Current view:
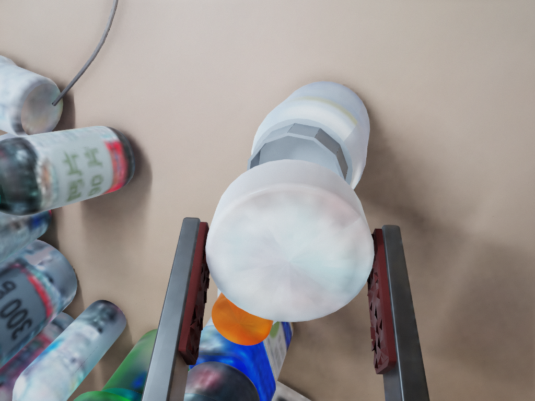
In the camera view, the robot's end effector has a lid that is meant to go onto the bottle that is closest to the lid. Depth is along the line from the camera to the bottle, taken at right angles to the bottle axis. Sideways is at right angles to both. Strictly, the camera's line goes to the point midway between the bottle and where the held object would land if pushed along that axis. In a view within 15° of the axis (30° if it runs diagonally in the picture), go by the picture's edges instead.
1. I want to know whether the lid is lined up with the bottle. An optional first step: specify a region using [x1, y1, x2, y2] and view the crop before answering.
[200, 40, 500, 340]
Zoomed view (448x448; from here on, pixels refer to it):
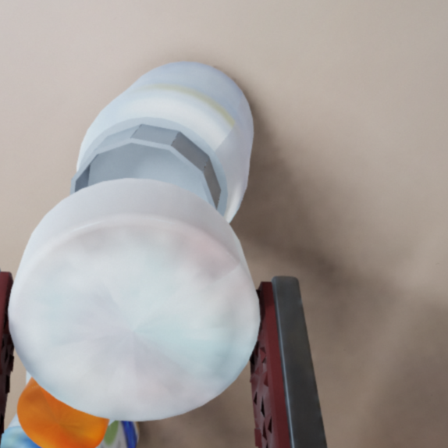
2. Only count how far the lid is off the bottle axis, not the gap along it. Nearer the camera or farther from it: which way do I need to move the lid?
Farther from it.
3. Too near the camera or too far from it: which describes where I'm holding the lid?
Too near the camera.
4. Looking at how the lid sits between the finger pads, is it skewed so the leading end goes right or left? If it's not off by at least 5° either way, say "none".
none
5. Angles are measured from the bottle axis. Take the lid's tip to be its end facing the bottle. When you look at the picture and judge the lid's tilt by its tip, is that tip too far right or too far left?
The tip is too far left.
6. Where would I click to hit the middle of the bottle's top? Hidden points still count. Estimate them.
(139, 212)
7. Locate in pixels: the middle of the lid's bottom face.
(132, 279)
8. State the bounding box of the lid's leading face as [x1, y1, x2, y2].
[23, 176, 244, 365]
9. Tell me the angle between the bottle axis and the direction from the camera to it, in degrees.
25°
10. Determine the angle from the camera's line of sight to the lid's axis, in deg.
32°
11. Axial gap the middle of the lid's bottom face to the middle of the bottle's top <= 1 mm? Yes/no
no
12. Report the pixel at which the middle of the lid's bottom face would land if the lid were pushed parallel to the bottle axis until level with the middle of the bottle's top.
(165, 208)
